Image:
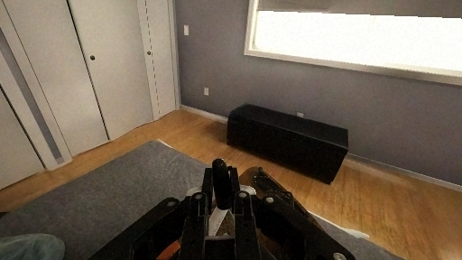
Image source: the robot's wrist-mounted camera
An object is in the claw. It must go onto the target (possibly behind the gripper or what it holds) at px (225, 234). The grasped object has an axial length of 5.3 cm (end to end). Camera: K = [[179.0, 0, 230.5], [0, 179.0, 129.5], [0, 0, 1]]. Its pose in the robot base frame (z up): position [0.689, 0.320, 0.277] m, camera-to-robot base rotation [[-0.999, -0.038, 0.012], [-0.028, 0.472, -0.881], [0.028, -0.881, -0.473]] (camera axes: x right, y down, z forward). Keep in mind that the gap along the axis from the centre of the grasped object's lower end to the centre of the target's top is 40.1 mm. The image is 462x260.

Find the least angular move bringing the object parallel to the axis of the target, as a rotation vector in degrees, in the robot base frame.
[-4, -8, 0]
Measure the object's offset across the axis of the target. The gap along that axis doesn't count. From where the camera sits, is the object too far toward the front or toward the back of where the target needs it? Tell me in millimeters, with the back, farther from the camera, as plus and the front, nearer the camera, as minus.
+7.9 mm
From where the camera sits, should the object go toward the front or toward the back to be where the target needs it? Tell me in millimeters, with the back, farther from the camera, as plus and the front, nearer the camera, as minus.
-7.9 mm
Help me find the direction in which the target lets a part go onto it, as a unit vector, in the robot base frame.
[0.00, 0.00, -1.00]
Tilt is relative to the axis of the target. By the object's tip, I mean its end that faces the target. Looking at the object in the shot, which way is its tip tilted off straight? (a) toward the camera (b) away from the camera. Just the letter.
a
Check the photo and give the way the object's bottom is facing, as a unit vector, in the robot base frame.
[-0.14, 0.07, -0.99]
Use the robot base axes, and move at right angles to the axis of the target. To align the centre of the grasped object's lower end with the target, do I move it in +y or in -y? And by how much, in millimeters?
+y, 7.8 mm
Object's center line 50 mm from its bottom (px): (218, 162)
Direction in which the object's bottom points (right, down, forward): [0.11, 0.91, 0.40]
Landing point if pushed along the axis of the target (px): (224, 227)
